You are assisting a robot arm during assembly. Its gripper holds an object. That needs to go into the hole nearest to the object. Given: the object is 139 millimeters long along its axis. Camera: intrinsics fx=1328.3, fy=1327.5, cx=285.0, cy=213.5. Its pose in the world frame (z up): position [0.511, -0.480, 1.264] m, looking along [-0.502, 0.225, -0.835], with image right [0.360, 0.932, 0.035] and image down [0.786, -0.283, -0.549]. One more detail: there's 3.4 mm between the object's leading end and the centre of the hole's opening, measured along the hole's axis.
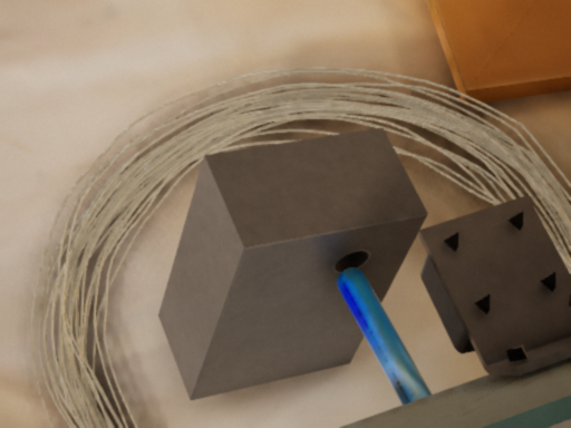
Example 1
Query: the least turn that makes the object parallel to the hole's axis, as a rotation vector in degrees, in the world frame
[0, 8, 0]

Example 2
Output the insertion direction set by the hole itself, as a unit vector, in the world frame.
[-1.00, 0.00, 0.00]

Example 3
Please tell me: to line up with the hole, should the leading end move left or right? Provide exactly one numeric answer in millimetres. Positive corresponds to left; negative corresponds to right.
-2.9

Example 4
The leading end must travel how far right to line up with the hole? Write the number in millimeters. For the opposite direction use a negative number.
2.9

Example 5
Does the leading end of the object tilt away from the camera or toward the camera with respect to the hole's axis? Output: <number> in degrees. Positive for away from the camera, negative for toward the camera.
8

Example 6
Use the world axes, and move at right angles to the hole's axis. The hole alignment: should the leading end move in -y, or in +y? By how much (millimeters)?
+y, 2.9 mm

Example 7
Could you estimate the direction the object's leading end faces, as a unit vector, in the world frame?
[-0.99, -0.01, -0.15]
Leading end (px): (347, 273)
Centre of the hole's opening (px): (351, 261)
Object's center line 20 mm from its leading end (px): (373, 321)
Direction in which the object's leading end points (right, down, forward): [-0.37, -0.69, 0.62]
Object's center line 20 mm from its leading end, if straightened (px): (372, 327)
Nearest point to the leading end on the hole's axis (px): (356, 270)
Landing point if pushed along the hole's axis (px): (343, 265)
